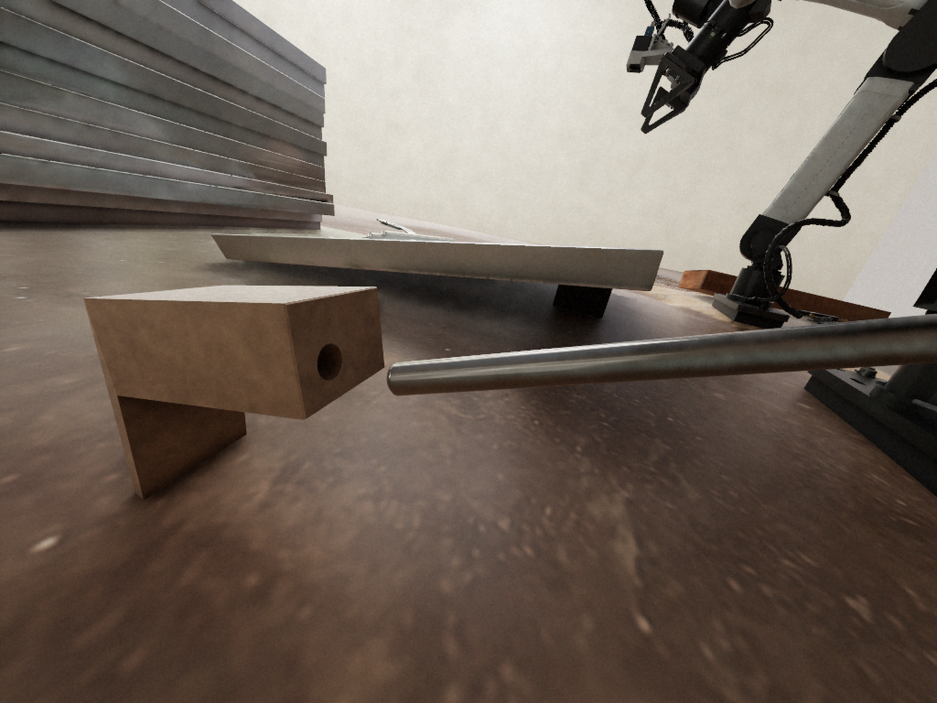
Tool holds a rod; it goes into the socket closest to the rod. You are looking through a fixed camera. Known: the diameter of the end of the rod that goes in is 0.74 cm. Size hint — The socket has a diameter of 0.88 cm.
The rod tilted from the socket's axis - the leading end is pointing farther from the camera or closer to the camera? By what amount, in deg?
Farther, 1°
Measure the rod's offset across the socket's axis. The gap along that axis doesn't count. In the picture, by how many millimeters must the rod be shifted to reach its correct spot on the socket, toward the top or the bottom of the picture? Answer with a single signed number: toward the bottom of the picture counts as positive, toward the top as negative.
-2.8 mm
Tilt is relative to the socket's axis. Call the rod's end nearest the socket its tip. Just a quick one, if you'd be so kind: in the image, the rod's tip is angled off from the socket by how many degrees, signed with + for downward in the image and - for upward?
+8°
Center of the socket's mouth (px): (330, 362)
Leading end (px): (392, 379)
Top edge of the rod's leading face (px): (392, 362)
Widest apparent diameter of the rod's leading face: 33 px
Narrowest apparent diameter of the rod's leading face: 16 px
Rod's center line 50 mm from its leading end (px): (638, 360)
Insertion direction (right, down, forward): [-0.97, -0.06, 0.25]
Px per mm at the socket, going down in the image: 4.3
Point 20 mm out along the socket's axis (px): (408, 368)
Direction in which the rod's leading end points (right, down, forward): [-0.96, 0.09, 0.25]
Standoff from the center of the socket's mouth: 16.4 mm
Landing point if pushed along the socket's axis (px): (329, 373)
